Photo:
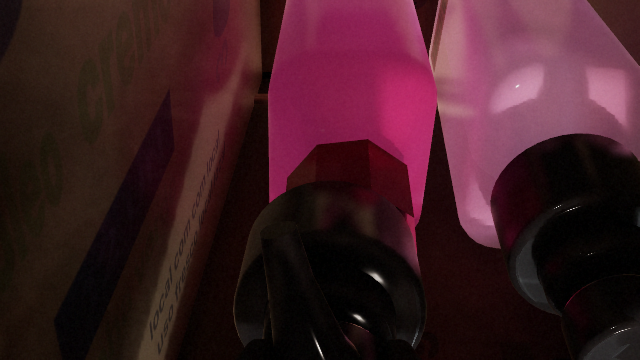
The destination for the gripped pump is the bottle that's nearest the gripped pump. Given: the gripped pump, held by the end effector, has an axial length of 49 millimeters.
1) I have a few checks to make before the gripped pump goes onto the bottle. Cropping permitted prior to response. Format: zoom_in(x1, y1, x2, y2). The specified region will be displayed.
zoom_in(110, 20, 450, 360)
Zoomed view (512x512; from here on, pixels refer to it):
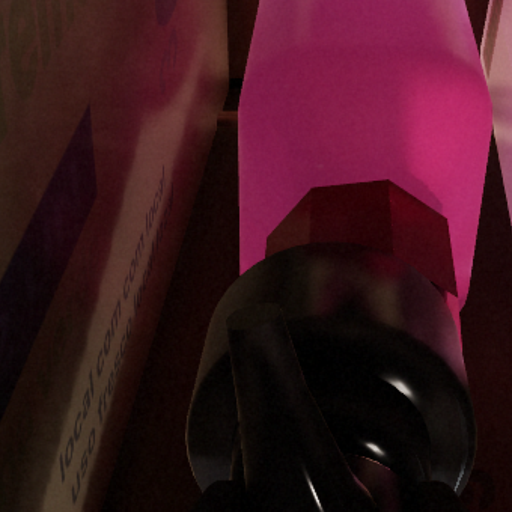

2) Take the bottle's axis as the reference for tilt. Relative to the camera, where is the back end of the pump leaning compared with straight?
Toward the camera

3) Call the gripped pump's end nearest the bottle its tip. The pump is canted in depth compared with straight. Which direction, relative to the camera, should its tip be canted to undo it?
Toward the camera
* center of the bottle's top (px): (362, 339)
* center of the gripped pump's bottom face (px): (332, 358)
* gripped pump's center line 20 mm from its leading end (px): (331, 440)
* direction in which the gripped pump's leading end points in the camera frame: [0.02, -0.40, 0.92]
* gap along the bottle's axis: 3.9 mm
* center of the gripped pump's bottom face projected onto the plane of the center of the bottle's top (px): (332, 339)
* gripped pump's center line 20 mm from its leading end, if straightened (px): (330, 467)
